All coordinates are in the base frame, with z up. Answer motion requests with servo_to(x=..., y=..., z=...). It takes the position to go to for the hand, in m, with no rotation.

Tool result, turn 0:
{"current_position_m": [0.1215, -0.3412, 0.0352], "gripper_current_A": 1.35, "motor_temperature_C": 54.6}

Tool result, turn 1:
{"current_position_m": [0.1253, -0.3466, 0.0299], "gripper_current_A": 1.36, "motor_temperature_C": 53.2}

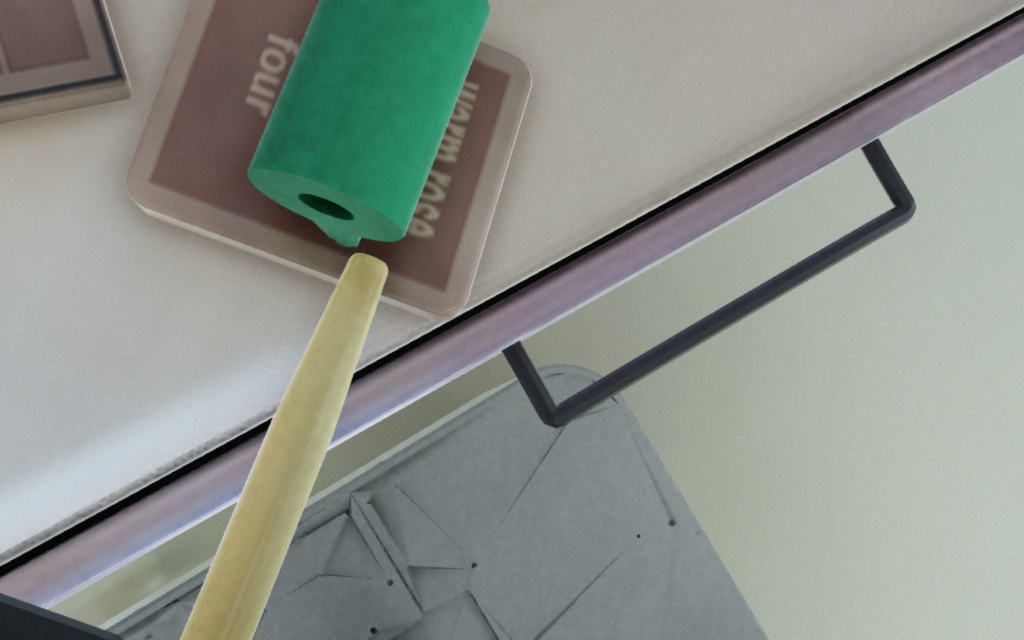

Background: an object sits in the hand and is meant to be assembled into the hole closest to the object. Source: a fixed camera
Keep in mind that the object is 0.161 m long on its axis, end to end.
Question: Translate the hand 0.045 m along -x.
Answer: servo_to(x=0.0803, y=-0.3466, z=0.0299)
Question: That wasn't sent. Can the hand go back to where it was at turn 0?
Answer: servo_to(x=0.1215, y=-0.3412, z=0.0352)
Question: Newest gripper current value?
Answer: 1.36 A
